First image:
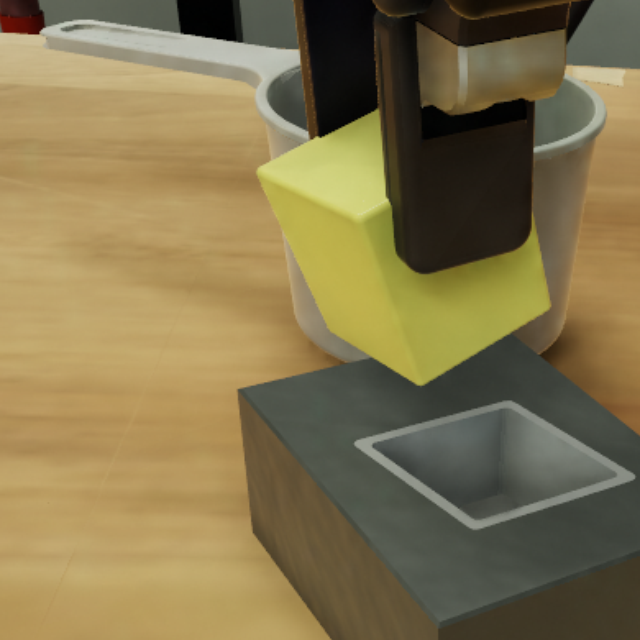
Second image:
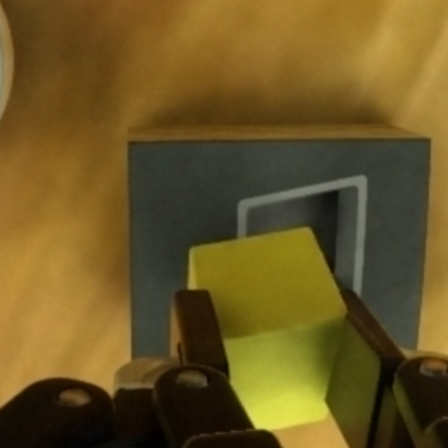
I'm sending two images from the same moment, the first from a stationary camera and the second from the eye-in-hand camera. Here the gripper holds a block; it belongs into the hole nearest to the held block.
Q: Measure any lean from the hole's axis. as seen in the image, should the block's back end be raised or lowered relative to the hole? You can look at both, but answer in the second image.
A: it should be raised.
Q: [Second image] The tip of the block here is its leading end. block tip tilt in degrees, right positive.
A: -2
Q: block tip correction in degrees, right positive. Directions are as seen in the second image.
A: 2
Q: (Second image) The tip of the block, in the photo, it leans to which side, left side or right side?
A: left
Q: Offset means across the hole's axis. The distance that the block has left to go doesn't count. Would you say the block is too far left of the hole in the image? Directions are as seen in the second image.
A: Yes
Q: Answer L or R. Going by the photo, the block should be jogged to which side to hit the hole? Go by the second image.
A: R
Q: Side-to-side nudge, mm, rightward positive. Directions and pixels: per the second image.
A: 17 mm
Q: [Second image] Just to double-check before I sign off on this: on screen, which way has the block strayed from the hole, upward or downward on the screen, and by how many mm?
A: Downward, 2 mm
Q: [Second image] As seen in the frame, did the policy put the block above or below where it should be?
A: Below
